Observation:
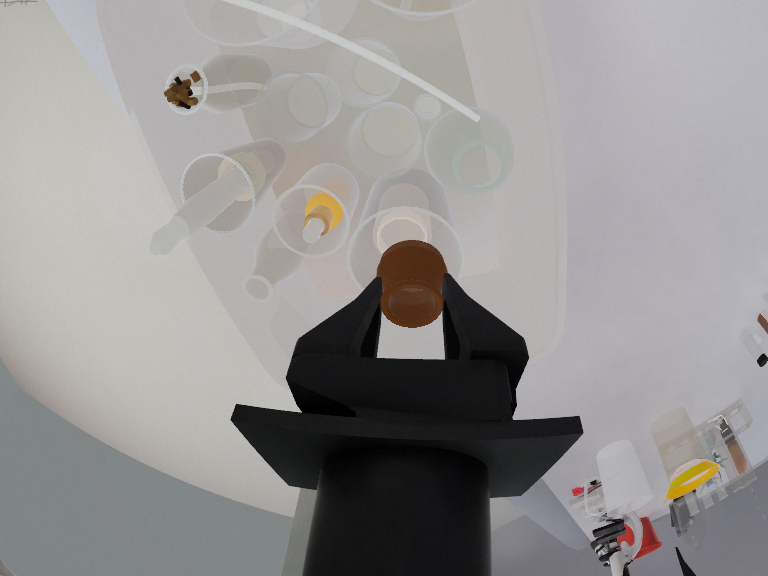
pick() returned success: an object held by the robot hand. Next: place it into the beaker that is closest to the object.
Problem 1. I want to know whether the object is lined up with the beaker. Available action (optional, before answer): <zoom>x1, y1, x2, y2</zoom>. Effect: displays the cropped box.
<zoom>320, 110, 570, 360</zoom>
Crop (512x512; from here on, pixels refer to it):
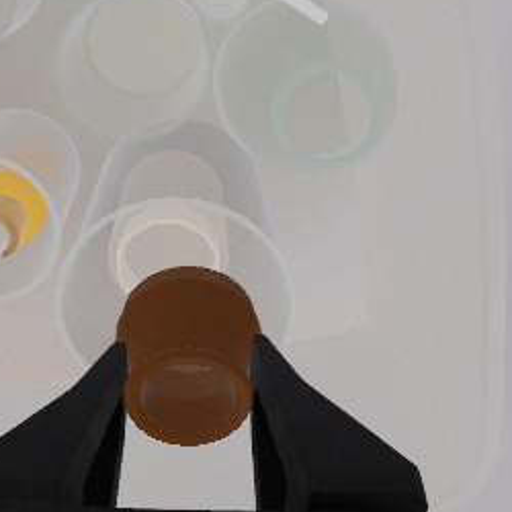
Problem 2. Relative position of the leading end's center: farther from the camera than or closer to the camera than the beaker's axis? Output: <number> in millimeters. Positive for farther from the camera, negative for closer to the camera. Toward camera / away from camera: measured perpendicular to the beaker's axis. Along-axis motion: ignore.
-0.3
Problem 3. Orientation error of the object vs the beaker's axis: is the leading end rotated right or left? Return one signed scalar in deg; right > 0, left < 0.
-0.6
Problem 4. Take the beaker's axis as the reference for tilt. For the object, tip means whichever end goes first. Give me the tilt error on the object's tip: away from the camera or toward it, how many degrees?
Toward the camera, 5.9°
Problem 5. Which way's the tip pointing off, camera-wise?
Toward the camera.
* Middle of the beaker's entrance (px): (175, 312)
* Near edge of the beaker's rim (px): (177, 204)
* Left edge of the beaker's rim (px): (60, 308)
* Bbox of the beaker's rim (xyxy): [61, 205, 290, 403]
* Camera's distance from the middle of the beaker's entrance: 21.0 cm
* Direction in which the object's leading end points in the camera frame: [0.07, -0.66, 0.75]
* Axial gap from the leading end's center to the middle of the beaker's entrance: 5.6 mm
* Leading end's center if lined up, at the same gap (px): (174, 322)
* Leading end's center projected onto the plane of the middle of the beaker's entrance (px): (188, 311)
